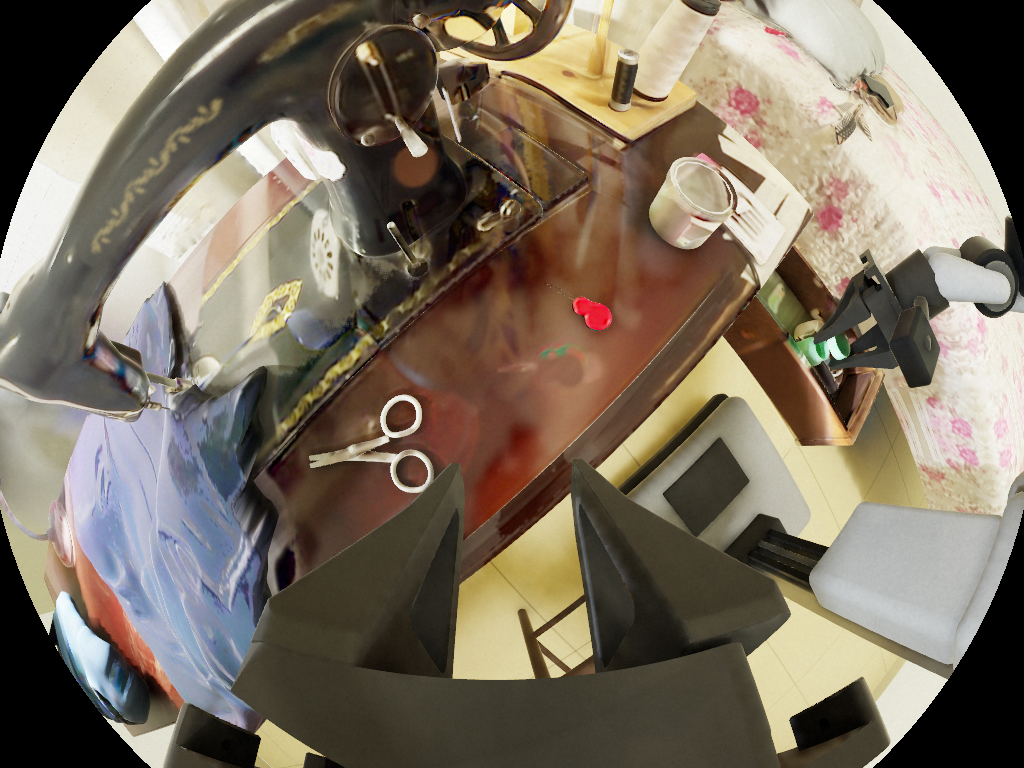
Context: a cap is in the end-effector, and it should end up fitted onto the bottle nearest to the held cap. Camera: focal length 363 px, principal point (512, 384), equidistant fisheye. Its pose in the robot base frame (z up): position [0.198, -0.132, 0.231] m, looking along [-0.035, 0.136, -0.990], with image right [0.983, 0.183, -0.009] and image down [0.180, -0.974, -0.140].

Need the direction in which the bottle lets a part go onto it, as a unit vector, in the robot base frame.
[0.00, 0.00, -1.00]
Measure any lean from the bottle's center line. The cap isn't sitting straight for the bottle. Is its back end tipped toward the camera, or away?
Away
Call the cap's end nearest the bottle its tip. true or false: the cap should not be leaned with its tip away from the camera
false
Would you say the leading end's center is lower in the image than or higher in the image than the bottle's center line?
lower
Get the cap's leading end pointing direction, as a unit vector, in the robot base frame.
[-0.10, -0.13, -0.99]
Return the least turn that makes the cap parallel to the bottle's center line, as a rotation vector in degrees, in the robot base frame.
[8, -6, 0]
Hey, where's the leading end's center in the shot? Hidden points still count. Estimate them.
(834, 345)
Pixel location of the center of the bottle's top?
(822, 348)
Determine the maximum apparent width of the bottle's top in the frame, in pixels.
25
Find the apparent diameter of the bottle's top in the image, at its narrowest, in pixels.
14
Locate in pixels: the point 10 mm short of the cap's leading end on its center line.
(842, 342)
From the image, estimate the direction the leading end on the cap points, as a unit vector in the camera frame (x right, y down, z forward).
[-0.11, 0.25, 0.96]
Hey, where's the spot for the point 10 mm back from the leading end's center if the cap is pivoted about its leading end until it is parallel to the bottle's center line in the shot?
(841, 343)
